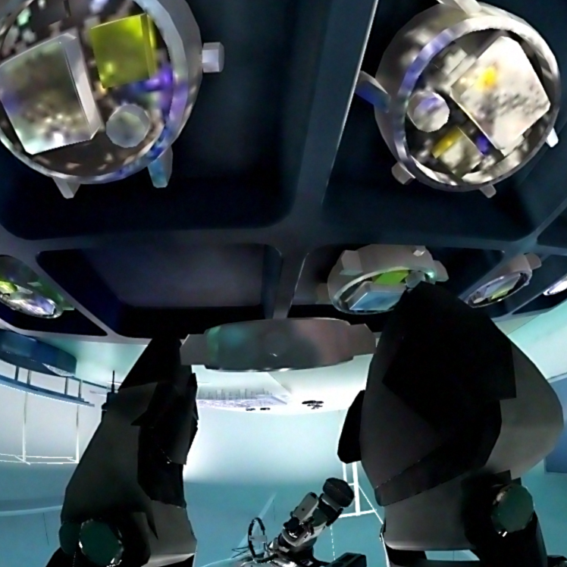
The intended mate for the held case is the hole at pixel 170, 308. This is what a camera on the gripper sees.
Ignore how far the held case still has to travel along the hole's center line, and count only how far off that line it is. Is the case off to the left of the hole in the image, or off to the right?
It's off to the right.
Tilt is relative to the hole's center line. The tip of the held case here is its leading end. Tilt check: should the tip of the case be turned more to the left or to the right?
right
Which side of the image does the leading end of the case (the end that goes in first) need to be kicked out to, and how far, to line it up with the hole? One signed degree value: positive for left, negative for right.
-2.7°
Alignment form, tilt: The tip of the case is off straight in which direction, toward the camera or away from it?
The tip is off straight by 12.8° toward the camera.
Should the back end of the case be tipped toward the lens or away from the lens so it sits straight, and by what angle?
Toward the lens, 12.8°
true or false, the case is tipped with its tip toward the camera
true
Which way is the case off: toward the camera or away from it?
Toward the camera, 13.5 mm.
